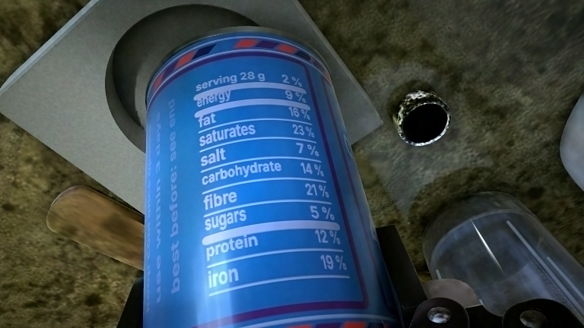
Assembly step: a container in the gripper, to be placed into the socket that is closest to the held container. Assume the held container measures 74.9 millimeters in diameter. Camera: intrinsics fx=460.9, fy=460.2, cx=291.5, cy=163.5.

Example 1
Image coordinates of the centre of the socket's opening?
[203, 97]
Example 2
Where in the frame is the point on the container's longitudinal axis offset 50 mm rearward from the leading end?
[256, 207]
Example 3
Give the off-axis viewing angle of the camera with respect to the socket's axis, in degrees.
28°
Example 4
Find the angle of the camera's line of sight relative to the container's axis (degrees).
47°
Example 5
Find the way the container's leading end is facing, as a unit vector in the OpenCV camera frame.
[-0.16, -0.81, 0.56]
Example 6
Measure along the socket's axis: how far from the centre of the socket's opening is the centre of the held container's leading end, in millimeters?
13 mm
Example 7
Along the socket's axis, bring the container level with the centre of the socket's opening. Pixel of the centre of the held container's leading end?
[240, 86]
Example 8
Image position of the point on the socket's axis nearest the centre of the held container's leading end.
[202, 112]
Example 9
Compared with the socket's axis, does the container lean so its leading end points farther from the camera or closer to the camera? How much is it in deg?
closer, 19°
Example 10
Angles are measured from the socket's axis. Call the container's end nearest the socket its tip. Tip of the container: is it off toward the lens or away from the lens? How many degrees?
Toward the lens, 19°
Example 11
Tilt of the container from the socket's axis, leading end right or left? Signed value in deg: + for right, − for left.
-4
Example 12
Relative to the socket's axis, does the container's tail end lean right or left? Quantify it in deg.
right, 4°
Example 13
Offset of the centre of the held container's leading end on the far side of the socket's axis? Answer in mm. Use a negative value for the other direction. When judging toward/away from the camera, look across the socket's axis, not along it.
-6
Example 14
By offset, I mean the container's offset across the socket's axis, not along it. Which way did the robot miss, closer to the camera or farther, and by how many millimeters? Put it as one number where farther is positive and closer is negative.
-6 mm
